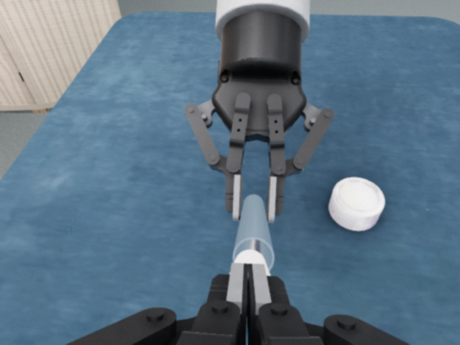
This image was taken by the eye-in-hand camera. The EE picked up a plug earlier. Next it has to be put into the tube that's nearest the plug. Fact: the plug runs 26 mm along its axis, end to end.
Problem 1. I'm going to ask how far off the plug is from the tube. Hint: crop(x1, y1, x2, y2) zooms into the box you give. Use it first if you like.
crop(200, 200, 300, 300)
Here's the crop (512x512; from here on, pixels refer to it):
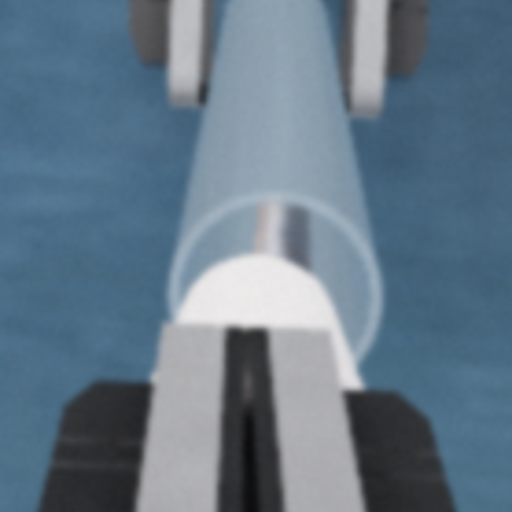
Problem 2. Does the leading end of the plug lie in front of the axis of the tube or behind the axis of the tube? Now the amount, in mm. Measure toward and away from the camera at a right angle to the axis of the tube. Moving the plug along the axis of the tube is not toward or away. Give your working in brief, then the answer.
Leading end at (257, 326), tube at (275, 298)
Gap along the axis ≈ 4.1 mm
Pushed straight in, it lands at (258, 314)
Its miss has a component of 16.2 px away from the viewer
Scale that way ≈ 10.04 px/mm
Offset = 16.2 / 10.04 = 1.6 mm
Answer: behind, 1.6 mm
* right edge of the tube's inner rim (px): (370, 299)
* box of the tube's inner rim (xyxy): [181, 204, 368, 392]
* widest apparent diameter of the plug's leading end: 160 px
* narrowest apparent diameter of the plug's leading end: 148 px
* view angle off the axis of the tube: 16°
